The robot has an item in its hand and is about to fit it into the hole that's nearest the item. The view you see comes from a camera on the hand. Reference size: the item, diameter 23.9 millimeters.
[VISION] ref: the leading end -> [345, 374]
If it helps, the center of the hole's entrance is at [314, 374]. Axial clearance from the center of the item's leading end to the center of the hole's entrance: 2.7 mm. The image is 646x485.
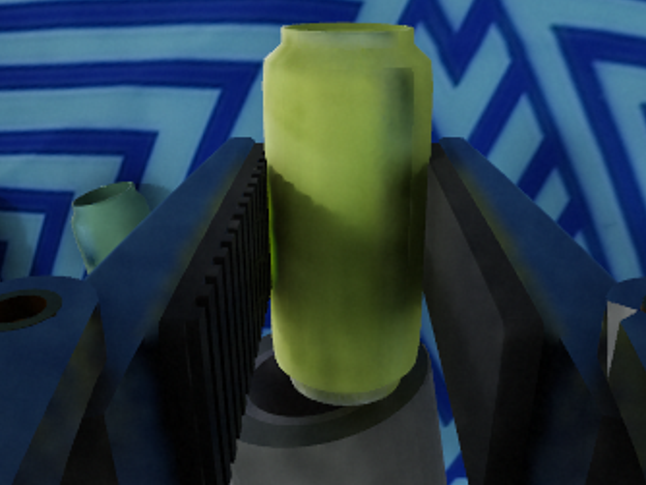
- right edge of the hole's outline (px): [382, 358]
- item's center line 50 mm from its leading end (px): [347, 69]
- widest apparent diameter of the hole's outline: 139 px
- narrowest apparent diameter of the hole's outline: 73 px
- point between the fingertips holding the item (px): [347, 205]
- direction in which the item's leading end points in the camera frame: [0.01, 0.89, 0.47]
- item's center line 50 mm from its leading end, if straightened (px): [279, 76]
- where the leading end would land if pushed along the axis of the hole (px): [348, 387]
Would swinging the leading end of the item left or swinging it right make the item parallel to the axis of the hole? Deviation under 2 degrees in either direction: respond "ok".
right
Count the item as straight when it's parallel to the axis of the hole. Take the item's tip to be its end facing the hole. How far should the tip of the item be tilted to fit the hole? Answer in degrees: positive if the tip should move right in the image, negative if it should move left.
+10.9°
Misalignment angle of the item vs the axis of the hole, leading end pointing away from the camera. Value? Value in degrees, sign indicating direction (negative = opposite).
+1.3
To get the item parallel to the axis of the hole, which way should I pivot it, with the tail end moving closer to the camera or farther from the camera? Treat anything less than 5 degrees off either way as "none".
none
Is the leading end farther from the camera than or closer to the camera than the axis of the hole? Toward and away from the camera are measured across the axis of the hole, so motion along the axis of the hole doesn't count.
closer
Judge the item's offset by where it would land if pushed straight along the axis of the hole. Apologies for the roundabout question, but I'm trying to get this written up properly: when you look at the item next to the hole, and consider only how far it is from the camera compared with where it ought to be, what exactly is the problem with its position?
It's too close to the camera
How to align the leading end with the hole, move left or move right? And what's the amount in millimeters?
left, 5.2 mm
